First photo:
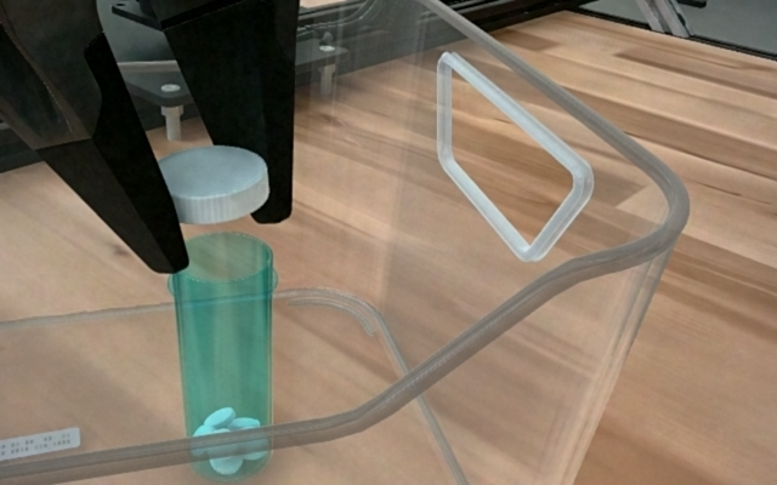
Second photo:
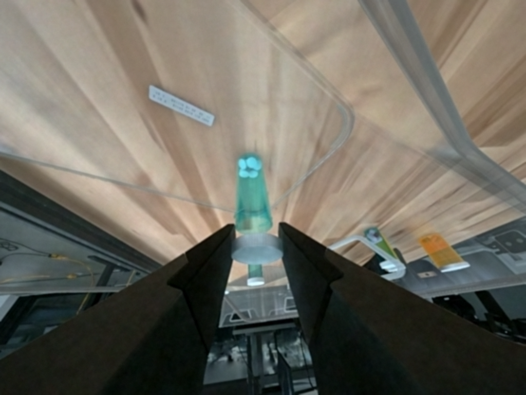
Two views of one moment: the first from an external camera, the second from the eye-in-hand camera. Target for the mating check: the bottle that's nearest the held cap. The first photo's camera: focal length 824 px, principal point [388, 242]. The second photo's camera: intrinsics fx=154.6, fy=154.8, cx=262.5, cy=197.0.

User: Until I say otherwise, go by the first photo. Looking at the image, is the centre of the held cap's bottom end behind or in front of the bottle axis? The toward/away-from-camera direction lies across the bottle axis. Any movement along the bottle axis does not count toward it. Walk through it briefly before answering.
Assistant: The first photo: leading end at [209, 196], bottle at [222, 255]
The second photo: leading end at [257, 244], bottle at [254, 226]
Let g be the gap along the axis, d the offset away from the first photo's camera, and s the offset to the right in the first photo
s ≈ -2.2 mm
In the first photo it looks 13.3 mm out along the axis: 0.86 g + 0.51 d = 13.3
In the second photo it looks 9.1 mm out along the axis: 0.88 g - 0.37 d + 0.29 s = 9.1
Solving: g = 12.9 mm, d = 4.3 mm
Answer: behind

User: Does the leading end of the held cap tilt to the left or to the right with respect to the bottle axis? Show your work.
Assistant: Leading end at [209, 196]
10 mm back along its center line: [204, 155]
If it were straight, that would be at [207, 154]
The difference has a component of 2.9 px to the left
At about 4.72 px/mm, that's 2.9 / 4.72 = 0.6 mm
Its tail end leans asin(0.6 / 10) = 3° that way, so its leading end points to the right
Answer: right
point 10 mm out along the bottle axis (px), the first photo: [220, 216]
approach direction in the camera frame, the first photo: [-0.06, 0.87, 0.49]
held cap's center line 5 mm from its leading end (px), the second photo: [257, 253]
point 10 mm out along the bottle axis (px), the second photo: [255, 242]
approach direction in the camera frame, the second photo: [-0.10, -0.77, 0.62]
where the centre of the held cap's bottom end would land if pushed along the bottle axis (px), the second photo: [255, 222]
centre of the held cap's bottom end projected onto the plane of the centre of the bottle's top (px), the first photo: [211, 246]

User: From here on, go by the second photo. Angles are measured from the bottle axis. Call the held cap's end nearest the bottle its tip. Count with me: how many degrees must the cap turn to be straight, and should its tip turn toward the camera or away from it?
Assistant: 2 degrees, toward the camera.
